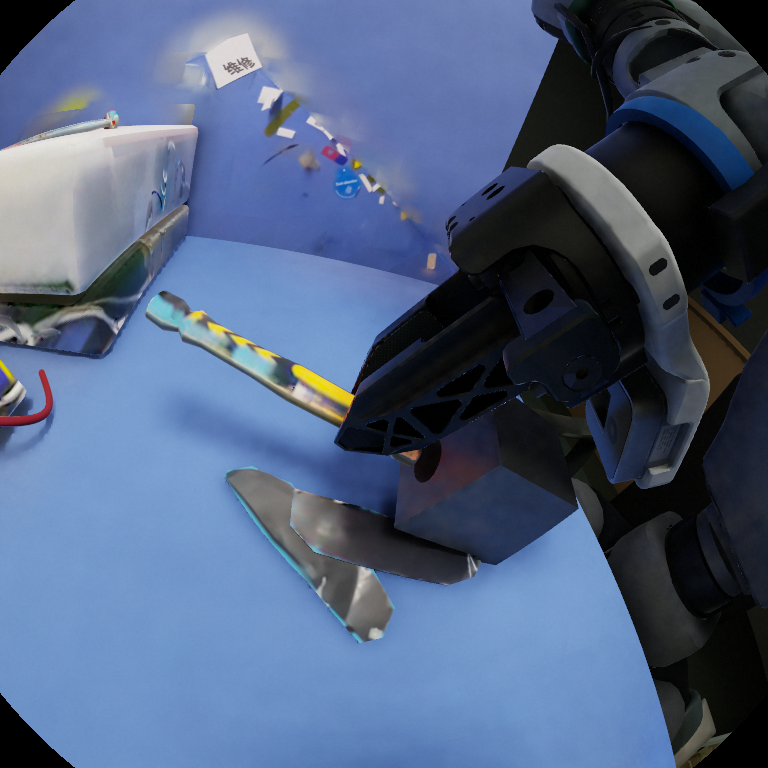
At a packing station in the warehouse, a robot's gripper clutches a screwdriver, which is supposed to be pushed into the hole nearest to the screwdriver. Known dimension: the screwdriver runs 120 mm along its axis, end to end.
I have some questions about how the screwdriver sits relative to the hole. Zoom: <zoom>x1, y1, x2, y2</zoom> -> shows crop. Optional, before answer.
<zoom>190, 280, 480, 570</zoom>
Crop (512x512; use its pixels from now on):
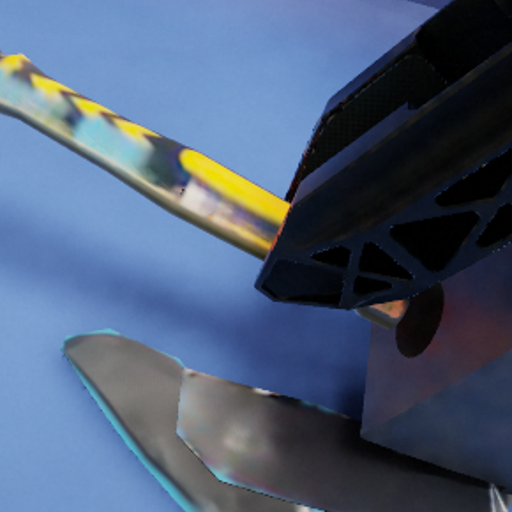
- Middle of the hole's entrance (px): (419, 316)
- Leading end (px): (397, 295)
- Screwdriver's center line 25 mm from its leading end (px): (303, 246)
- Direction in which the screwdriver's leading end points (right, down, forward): [0.84, 0.48, 0.26]

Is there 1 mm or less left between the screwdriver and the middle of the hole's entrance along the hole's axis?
No
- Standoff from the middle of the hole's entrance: 8.7 mm

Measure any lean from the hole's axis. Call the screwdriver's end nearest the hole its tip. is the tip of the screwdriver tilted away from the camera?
no

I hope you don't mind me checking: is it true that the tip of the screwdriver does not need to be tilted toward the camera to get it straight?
Yes

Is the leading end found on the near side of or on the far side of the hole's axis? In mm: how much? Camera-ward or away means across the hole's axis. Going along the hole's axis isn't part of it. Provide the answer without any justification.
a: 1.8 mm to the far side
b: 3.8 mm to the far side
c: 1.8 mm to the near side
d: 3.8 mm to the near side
c

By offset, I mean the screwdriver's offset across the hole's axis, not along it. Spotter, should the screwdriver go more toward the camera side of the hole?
No

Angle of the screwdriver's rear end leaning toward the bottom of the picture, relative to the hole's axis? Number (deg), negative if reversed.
1
